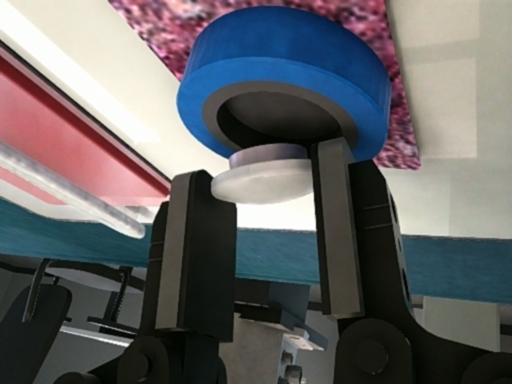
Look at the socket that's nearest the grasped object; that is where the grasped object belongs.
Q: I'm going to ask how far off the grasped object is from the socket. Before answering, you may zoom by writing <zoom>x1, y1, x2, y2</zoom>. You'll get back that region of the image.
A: <zoom>170, 60, 400, 290</zoom>
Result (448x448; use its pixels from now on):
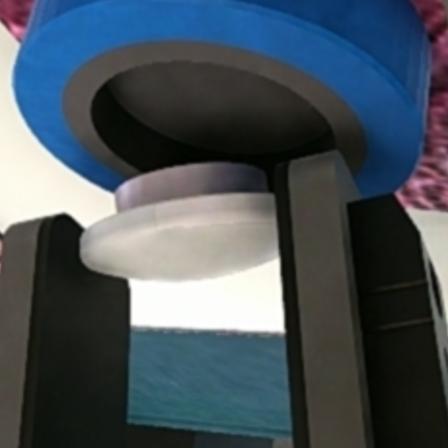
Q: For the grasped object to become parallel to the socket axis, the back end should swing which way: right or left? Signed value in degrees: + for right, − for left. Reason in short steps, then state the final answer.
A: Leading end at [190, 187]
10 mm back along its center line: [200, 264]
If it were straight, that would be at [174, 258]
The difference has a component of 26.0 px right
At about 8.15 px/mm, that's 26.0 / 8.15 = 3.2 mm
Its back end leans asin(3.2 / 10) = 19° that way, so its leading end points left
Answer: -19
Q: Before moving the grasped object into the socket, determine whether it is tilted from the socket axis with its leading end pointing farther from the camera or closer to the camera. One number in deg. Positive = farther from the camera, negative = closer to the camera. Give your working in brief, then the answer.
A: If it were straight, the grasped object would be seen about 63° from end-on
It's seen about 74° from end-on
Its back end leans 74 - 63 = 11° farther from the camera, so its leading end points closer to the camera
Answer: -11
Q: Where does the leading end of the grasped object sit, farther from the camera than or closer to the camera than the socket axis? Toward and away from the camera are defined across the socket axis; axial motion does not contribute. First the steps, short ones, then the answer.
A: Leading end at [190, 187], socket at [211, 137]
Gap along the axis ≈ 4.6 mm
Pushed straight in, it lands at [196, 155]
Its miss has a component of 21.1 px farther from the camera
Scale that way ≈ 4.02 px/mm
Offset = 21.1 / 4.02 = 5.2 mm
Answer: Farther
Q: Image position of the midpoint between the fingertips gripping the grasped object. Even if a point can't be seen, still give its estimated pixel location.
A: [193, 269]
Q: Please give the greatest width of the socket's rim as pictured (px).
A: 250 px
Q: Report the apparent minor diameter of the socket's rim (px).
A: 129 px
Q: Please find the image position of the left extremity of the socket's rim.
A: [90, 112]
